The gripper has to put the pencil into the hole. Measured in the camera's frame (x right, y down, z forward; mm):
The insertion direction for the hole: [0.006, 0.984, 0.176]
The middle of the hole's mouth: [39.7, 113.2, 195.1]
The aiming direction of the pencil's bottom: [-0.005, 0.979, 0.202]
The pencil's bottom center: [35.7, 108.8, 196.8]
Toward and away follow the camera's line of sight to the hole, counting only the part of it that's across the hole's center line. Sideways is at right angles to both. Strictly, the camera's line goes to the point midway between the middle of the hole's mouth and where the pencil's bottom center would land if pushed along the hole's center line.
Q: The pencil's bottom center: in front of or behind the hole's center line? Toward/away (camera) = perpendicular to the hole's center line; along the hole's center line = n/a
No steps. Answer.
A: Behind
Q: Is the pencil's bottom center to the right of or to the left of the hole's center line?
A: Left
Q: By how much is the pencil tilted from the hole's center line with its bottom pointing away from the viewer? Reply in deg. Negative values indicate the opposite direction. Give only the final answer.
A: 1
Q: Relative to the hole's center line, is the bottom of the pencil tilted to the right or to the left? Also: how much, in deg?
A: 1° left
